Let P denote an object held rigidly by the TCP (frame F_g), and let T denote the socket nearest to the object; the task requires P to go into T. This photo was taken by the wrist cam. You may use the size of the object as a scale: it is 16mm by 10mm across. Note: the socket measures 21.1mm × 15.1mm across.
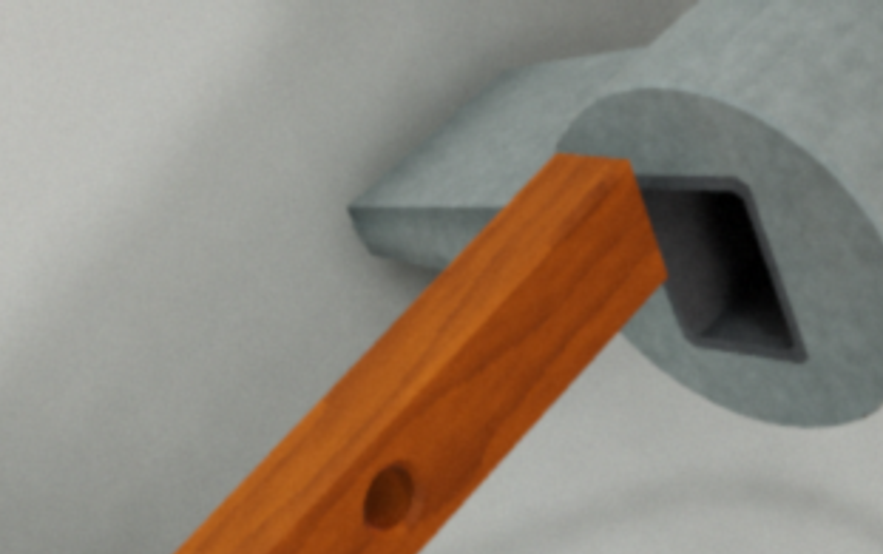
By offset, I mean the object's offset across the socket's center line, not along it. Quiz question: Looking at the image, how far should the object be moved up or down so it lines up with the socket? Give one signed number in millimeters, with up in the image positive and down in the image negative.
-11.8 mm

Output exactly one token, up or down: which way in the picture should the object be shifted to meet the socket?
down

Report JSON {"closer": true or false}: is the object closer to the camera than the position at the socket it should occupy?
{"closer": true}

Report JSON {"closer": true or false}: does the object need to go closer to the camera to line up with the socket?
{"closer": false}

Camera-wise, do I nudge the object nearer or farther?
farther

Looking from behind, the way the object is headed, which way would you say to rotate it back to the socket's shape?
Counterclockwise.

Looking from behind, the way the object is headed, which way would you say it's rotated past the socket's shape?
Clockwise.

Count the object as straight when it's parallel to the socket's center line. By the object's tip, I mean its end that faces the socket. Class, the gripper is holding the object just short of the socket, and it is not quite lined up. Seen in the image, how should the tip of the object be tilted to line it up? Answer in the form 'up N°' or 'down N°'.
down 4°

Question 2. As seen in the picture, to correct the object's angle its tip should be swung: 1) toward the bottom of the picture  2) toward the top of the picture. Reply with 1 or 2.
1
